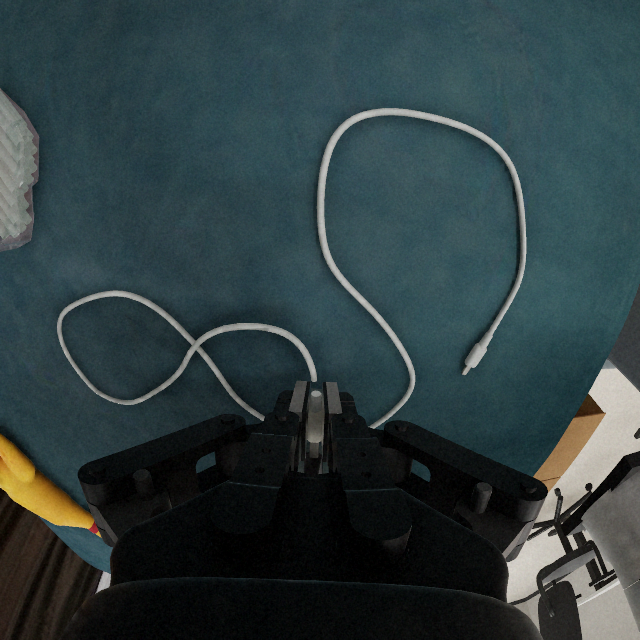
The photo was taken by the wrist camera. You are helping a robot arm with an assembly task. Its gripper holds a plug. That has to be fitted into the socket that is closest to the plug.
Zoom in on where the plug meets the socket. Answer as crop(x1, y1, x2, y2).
crop(260, 360, 390, 490)
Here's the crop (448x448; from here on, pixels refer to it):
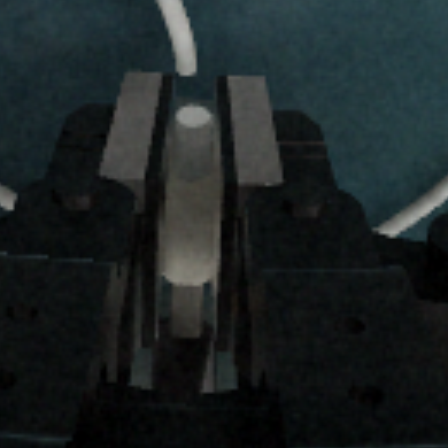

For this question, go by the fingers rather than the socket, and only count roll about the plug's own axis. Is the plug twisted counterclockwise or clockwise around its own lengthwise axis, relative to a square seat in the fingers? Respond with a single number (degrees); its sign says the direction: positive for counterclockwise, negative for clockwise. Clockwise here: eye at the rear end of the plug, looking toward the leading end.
0

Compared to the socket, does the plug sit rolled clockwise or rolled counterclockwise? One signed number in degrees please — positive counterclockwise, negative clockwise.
-1

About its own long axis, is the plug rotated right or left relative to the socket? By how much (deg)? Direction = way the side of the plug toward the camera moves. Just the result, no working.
left, 1 degree

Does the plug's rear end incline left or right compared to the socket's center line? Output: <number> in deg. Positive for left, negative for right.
4

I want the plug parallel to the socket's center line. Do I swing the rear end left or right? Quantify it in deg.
right, 4 degrees

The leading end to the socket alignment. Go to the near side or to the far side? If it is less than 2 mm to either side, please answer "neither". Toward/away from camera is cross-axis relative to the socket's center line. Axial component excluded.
near side

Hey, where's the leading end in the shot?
(186, 304)

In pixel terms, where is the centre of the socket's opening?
(183, 365)

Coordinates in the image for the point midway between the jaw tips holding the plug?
(191, 159)

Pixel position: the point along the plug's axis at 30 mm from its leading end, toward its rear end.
(191, 155)

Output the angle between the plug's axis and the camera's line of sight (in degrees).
39 degrees

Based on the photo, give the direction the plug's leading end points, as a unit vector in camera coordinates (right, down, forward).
[-0.03, 0.88, 0.48]

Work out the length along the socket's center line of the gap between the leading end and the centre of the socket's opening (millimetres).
2.4 mm

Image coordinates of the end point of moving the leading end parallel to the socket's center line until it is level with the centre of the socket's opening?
(185, 314)
